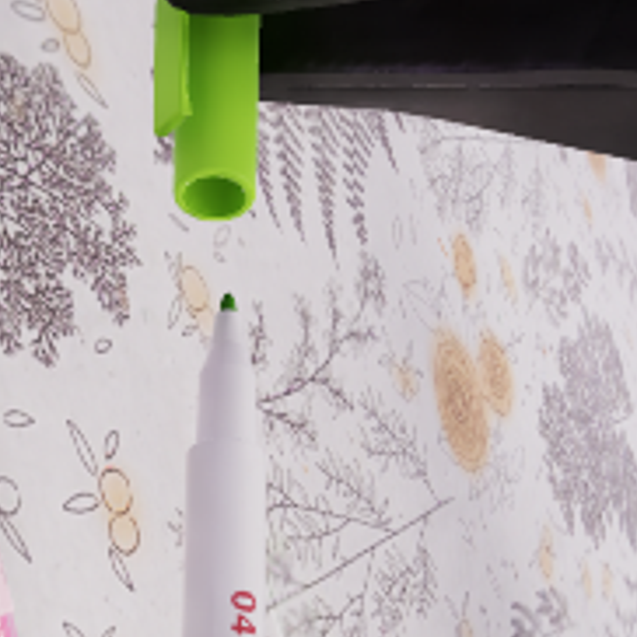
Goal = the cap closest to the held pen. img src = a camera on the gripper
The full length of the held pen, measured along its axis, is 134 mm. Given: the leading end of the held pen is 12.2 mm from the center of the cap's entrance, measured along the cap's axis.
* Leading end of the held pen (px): [228, 292]
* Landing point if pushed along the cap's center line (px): [230, 213]
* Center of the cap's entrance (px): [214, 196]
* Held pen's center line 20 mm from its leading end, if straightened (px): [225, 428]
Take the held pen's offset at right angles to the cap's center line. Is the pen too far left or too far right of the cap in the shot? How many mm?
Right, 2.2 mm
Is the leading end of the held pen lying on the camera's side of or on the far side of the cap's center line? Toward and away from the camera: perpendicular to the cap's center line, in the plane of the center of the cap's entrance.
Far side
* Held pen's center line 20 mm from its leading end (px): [226, 429]
